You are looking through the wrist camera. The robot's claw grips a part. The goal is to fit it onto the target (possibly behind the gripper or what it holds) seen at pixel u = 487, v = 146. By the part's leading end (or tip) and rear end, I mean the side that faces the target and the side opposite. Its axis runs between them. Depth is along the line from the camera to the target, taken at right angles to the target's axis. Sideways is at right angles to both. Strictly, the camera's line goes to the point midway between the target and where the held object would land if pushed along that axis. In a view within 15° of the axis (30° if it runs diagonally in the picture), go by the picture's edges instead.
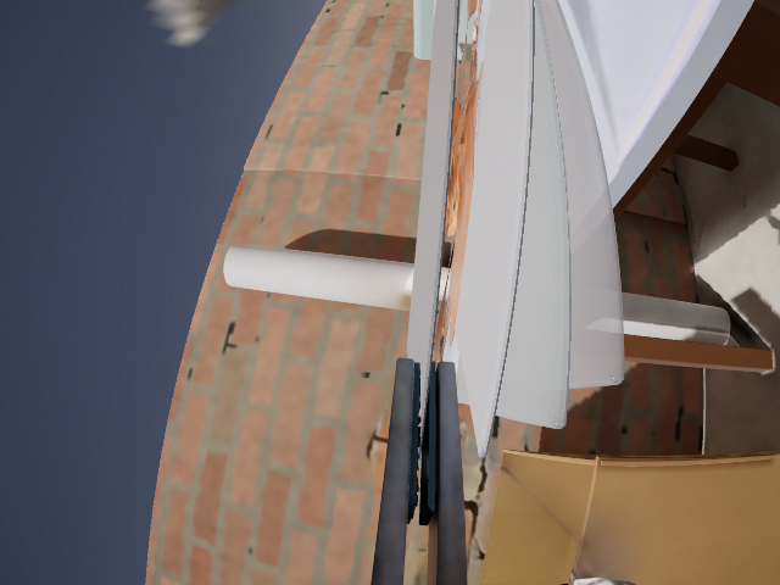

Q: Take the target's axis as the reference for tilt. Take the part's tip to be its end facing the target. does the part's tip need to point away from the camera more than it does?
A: no
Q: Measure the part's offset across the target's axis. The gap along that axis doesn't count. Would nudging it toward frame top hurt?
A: No
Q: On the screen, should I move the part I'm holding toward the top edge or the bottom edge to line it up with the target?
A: top
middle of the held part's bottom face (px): [435, 146]
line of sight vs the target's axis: 85°
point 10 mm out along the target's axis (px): [468, 144]
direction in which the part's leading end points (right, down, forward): [1.00, 0.09, -0.01]
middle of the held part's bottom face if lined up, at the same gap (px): [435, 140]
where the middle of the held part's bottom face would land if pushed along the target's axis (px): [487, 152]
